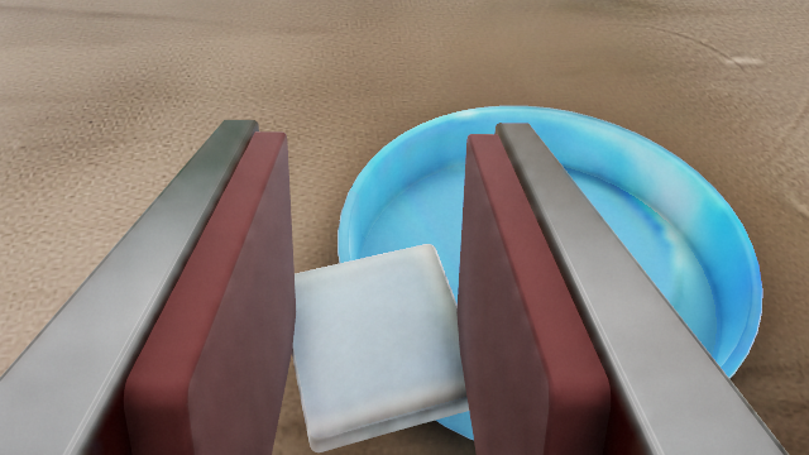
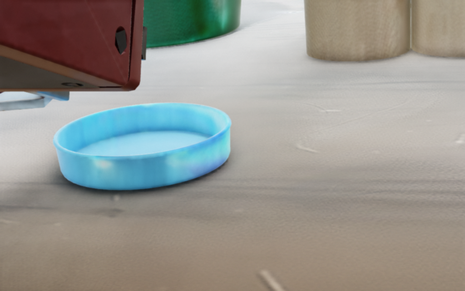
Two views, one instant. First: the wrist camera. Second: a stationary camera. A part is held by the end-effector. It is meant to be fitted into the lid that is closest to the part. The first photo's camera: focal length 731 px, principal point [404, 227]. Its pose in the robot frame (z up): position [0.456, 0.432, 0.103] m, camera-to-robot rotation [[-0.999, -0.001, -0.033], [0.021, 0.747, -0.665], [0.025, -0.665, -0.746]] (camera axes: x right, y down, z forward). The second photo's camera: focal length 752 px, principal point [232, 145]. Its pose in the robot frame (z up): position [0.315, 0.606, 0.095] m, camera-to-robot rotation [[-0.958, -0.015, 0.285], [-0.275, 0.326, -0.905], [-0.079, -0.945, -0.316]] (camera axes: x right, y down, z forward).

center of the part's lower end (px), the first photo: [378, 345]
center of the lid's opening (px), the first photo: [546, 235]
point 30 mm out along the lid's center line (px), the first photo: [584, 87]
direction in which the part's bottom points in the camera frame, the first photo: [-0.02, 0.67, 0.74]
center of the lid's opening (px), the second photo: [142, 126]
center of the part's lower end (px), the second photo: [25, 101]
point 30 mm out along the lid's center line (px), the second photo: [133, 48]
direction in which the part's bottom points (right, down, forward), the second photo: [0.08, 0.95, 0.31]
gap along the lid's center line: 19.4 mm
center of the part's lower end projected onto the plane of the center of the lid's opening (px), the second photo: [34, 155]
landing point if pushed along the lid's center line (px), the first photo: [378, 425]

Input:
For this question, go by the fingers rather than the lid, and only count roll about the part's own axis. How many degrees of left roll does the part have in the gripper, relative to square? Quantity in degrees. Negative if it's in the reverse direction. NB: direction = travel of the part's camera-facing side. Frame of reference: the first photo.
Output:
-14

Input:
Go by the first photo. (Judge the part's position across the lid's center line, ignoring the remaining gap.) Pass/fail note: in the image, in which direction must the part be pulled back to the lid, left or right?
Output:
Right

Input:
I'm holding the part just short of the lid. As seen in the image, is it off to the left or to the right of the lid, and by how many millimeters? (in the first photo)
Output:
To the left, 19.6 mm

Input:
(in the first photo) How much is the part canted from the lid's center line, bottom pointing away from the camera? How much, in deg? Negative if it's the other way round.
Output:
0

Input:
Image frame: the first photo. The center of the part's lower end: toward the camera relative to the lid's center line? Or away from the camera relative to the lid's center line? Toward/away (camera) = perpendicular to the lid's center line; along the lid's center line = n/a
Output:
toward

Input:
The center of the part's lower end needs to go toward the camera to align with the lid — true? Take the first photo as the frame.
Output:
no

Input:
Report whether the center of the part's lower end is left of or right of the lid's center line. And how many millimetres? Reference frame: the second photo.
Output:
left, 39.9 mm

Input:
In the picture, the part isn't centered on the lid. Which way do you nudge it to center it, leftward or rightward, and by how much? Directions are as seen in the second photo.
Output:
Rightward, 39.9 mm
